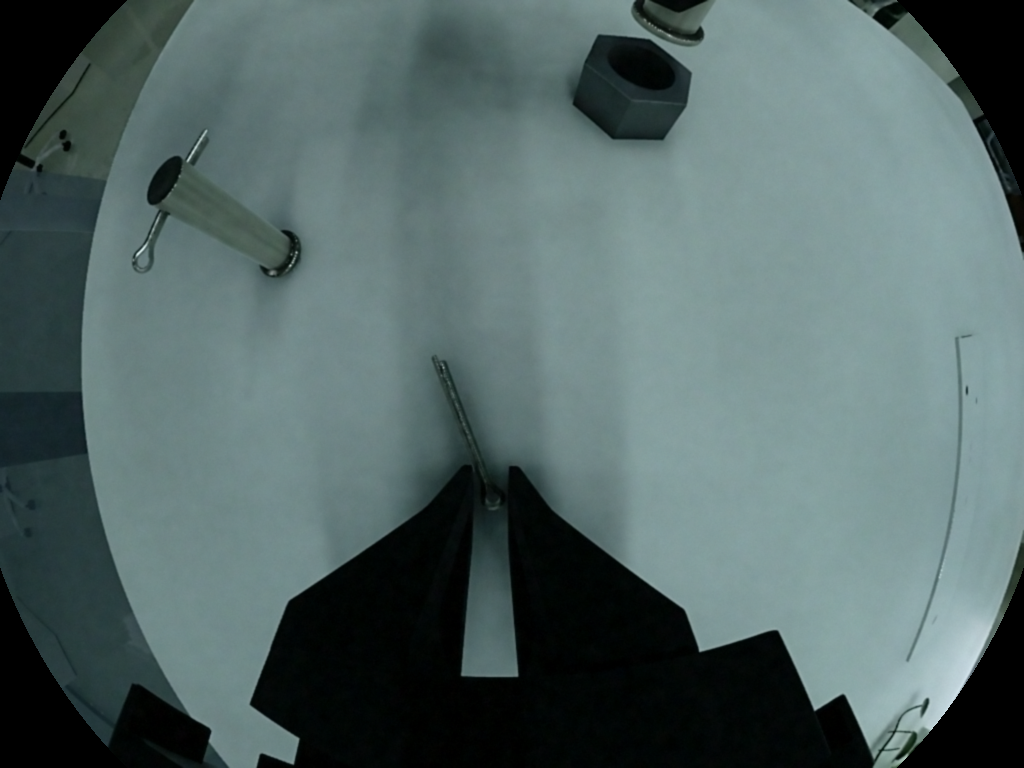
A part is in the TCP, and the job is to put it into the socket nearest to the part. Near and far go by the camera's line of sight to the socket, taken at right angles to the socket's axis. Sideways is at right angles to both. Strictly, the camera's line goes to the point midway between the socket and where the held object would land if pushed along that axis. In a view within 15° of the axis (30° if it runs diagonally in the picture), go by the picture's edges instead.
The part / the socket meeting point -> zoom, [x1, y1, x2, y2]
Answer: [590, 0, 750, 160]
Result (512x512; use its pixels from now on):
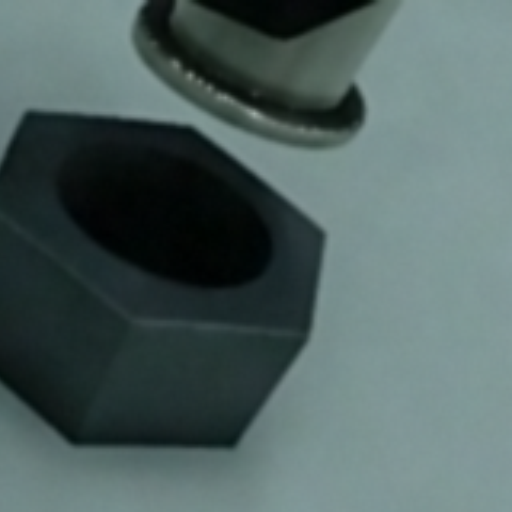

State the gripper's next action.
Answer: Shift the part 1.4 mm to the left and 4.8 mm toward the viewer. Then push it straight in.

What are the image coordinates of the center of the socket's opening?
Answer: [166, 210]

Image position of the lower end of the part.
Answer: [245, 76]

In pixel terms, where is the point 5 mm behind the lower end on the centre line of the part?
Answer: [262, 45]

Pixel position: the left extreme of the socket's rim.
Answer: [59, 164]

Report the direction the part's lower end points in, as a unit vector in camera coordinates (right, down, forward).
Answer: [-0.07, 0.00, 1.00]

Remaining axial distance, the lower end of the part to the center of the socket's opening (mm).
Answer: 20.6 mm

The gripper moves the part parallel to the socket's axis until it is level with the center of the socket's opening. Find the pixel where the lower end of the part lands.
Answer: [186, 197]
